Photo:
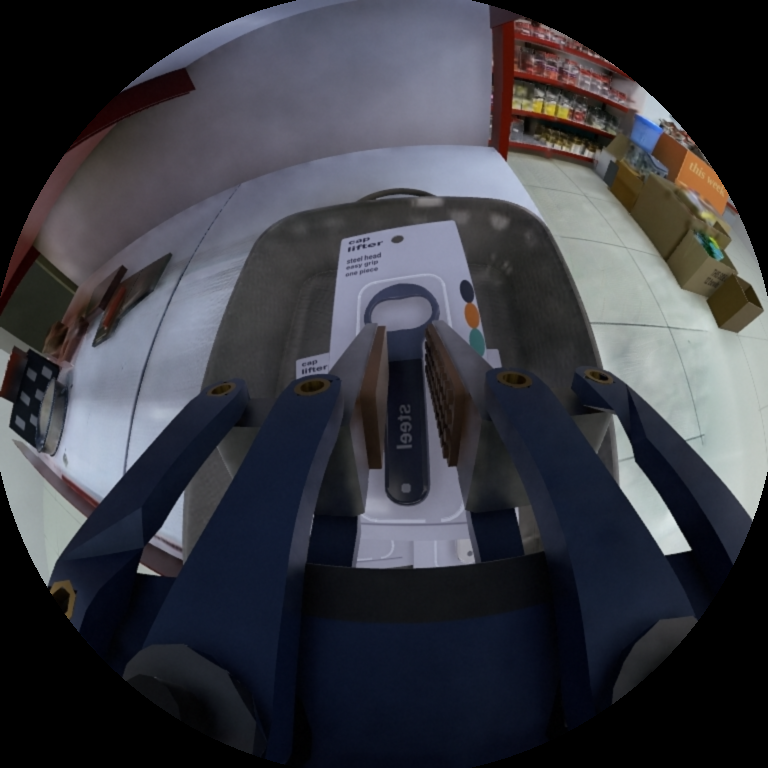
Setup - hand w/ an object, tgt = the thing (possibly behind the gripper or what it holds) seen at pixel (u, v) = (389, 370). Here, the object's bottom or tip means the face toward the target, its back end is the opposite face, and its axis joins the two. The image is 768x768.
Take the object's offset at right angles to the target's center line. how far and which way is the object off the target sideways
9.0 mm right
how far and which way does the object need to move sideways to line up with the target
9.0 mm left
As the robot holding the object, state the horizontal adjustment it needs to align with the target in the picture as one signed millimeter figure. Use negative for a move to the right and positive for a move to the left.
+9.0 mm
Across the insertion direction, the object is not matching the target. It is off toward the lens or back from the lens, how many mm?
Back from the lens, 3.9 mm.
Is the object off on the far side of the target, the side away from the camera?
Yes
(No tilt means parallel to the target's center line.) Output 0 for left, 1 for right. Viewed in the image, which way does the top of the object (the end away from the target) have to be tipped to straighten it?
1
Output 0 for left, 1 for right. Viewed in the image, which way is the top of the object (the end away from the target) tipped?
0
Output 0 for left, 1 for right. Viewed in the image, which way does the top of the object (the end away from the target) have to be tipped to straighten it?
1
